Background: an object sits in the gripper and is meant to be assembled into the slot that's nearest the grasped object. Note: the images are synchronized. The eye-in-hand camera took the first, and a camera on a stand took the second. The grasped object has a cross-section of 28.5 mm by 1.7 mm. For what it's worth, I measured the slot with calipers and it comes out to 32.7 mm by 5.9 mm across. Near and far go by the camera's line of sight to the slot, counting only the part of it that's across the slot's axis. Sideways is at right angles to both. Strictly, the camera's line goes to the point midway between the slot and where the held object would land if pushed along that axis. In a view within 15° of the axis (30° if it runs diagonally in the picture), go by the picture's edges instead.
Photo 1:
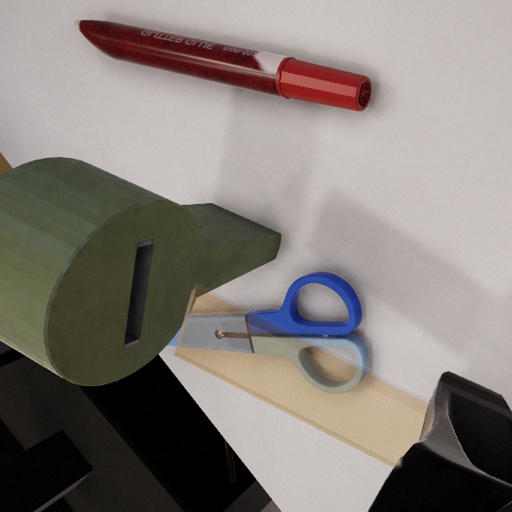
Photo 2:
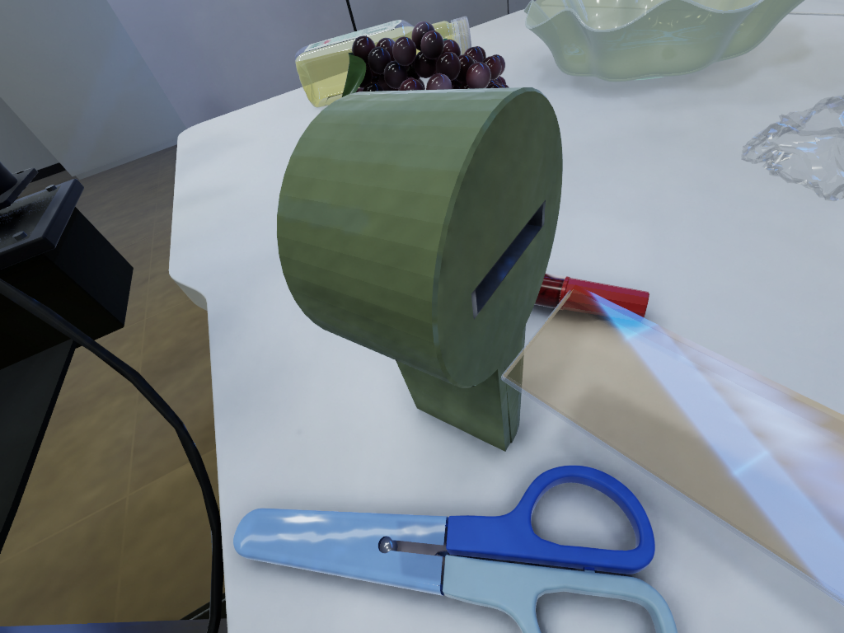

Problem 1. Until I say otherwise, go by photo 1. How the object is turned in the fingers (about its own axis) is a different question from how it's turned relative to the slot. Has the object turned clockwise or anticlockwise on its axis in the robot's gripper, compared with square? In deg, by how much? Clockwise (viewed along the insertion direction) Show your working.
Across its leading end, its midline runs from x=174, y=354 to x=194, y=283
Square in the fingers, that would run from x=172, y=355 to x=196, y=282
So it's rolled about 4° anticlockwise
Answer: 4° anticlockwise
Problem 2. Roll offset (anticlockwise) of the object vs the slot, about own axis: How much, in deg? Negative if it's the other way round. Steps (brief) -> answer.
Across its leading end, its midline runs from x=174, y=354 to x=194, y=283
Matched to the slot, that would run from x=173, y=355 to x=196, y=282
So it's rolled about 4° anticlockwise
Answer: 4
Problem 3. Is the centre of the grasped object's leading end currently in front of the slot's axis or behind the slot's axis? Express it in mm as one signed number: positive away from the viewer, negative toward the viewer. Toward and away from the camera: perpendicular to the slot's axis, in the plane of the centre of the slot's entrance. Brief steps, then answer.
Photo 1: leading end at x=184, y=320, slot at x=138, y=295
Photo 2: leading end at x=539, y=328, slot at x=513, y=253
Let g be the gap along the axis, d the offset away from photo 1's camera, and s the offset downward in photo 1
s ≈ 0.3 mm
In photo 1 it looks 15.5 mm out along the axis: 0.8 g + 0.59 d = 15.5
In photo 2 it looks 13.4 mm across the axis (down is positive): 1.0 d + 0.03 s = 13.4
Solving: g = 9.5 mm, d = 13.4 mm
Answer: 13.4
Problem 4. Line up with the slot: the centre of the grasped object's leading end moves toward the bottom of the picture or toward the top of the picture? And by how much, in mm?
0.3 mm up
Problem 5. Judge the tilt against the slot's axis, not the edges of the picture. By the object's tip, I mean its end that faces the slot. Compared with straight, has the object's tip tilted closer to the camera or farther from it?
Closer to the camera.
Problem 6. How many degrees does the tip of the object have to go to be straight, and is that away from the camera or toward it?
13°, away from the camera
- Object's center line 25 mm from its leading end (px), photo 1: x=254, y=355
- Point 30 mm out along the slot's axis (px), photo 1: x=219, y=337
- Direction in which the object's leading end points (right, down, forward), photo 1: [-0.89, -0.45, 0.04]
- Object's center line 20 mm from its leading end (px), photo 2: x=638, y=383
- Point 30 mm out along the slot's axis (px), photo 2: x=680, y=288
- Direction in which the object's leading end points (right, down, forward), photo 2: [-0.76, -0.49, 0.43]
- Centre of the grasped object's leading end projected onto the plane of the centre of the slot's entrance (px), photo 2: x=497, y=315
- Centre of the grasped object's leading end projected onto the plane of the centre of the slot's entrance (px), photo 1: x=161, y=308
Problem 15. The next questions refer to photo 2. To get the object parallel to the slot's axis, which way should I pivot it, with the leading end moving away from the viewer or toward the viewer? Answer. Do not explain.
Away
